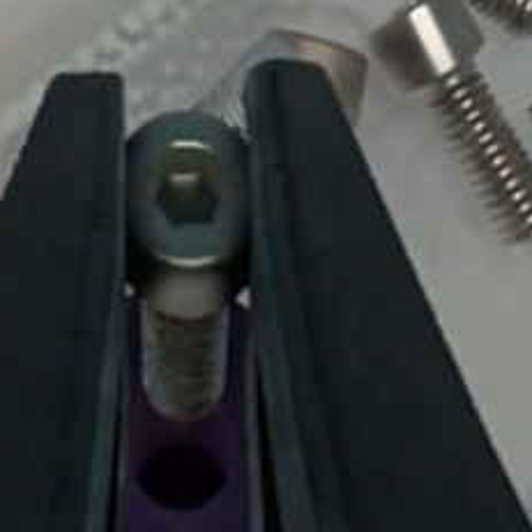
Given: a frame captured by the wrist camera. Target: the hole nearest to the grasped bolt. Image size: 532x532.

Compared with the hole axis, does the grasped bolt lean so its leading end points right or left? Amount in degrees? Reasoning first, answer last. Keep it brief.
Leading end at (183, 377)
20 mm back along its center line: (186, 240)
If it were straight, that would be at (181, 268)
The difference has a component of 5.6 px right
At about 15.23 px/mm, that's 5.6 / 15.23 = 0.4 mm
Its back end leans asin(0.4 / 20) = 1° that way, so its leading end points left
Answer: 1° left

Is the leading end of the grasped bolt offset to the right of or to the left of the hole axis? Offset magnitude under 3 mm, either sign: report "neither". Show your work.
Leading end at (183, 377), hole at (180, 441)
Gap along the axis ≈ 7.1 mm
Pushed straight in, it lands at (184, 409)
Its miss has a component of 4.6 px right
Scale that way ≈ 13.07 px/mm
Offset = 4.6 / 13.07 = 0.4 mm
Answer: neither

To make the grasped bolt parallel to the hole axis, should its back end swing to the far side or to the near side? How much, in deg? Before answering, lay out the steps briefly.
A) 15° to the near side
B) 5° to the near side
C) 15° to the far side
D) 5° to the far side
If it were straight, the grasped bolt would be seen about 16° from end-on
It's seen about 21° from end-on
Its back end leans 21 - 16 = 5° to the far side, so its leading end points to the near side
Answer: B

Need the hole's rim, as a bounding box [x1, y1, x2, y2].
[125, 375, 234, 510]

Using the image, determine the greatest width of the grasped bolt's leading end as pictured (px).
95

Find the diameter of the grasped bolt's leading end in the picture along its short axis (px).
81

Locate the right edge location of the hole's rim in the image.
(234, 440)
